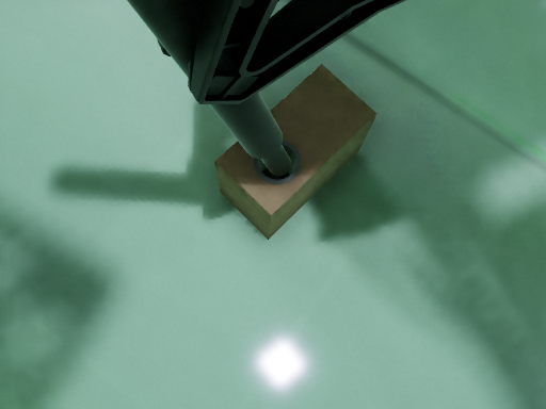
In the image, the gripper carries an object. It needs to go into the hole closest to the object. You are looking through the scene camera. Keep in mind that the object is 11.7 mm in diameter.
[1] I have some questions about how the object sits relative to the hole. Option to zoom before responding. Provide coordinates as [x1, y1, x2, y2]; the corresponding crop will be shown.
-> [240, 100, 350, 210]
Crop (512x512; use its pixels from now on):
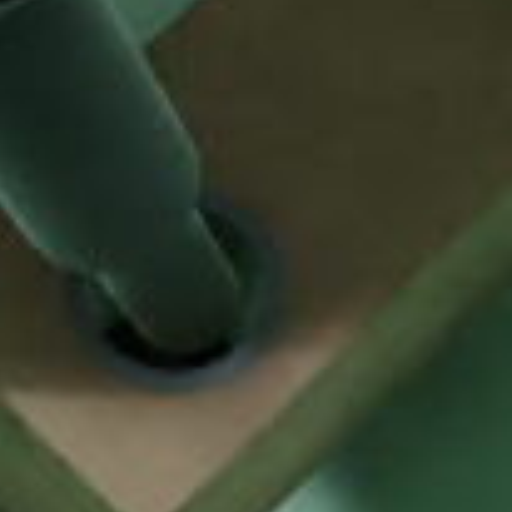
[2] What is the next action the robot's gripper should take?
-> Tilt the object's upper end 15° right, pivoting on its leading end. Shift the object 1 mm left and 2 mm away from the camera. Then slide it straight in.
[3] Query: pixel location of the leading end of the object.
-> (188, 303)
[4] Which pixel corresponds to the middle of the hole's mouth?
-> (174, 285)
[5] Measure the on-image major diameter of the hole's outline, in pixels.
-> 178
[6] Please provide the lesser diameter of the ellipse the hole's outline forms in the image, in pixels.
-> 168
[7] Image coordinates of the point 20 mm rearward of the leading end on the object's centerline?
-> (120, 203)
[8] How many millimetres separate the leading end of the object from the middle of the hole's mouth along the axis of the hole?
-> 1 mm
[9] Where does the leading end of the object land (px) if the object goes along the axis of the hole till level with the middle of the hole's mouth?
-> (187, 309)
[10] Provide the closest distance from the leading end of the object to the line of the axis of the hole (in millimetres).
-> 2
